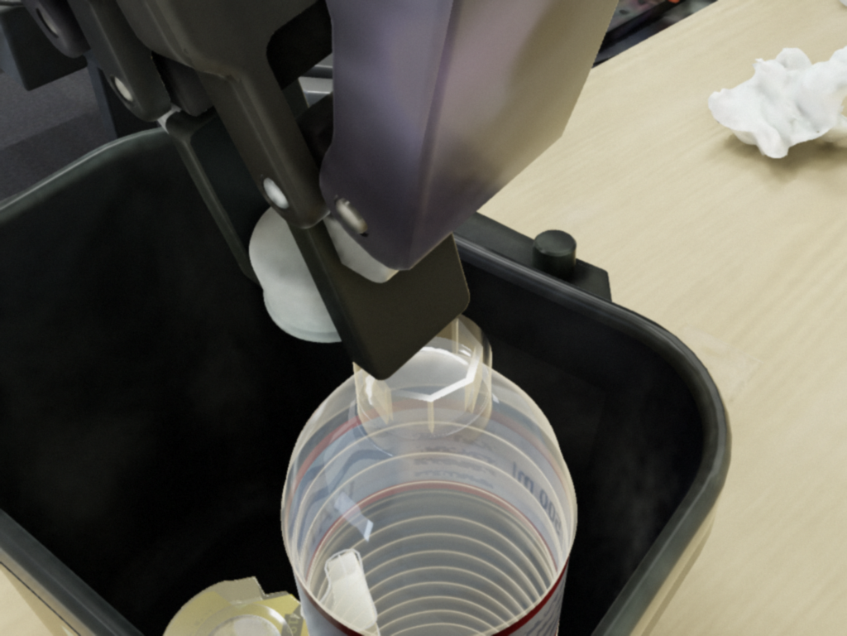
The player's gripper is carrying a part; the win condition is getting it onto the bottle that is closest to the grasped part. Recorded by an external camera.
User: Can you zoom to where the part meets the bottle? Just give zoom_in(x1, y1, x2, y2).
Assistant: zoom_in(210, 100, 590, 480)
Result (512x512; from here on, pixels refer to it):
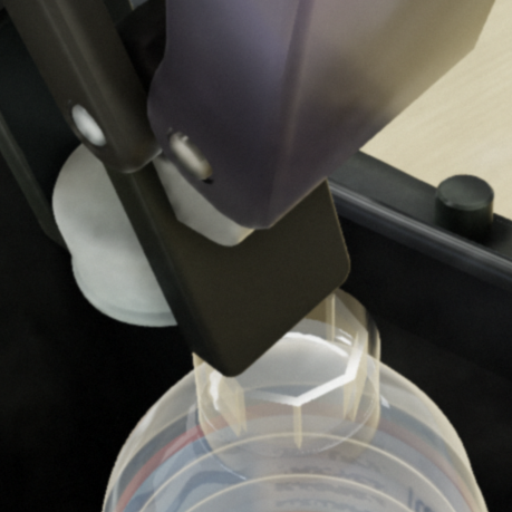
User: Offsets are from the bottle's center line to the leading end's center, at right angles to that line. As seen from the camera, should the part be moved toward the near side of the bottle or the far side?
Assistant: near
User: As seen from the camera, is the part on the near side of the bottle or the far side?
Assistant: far
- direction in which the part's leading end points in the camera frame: [0.22, 0.64, 0.73]
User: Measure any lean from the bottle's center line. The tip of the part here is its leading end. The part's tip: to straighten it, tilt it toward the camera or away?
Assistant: Toward, by 2°.
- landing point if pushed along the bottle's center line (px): (194, 322)
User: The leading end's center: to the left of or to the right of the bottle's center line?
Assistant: left
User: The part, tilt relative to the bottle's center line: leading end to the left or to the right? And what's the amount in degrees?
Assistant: right, 12°
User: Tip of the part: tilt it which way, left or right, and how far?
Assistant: 12° to the left
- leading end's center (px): (184, 238)
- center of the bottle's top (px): (286, 342)
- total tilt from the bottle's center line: 12°
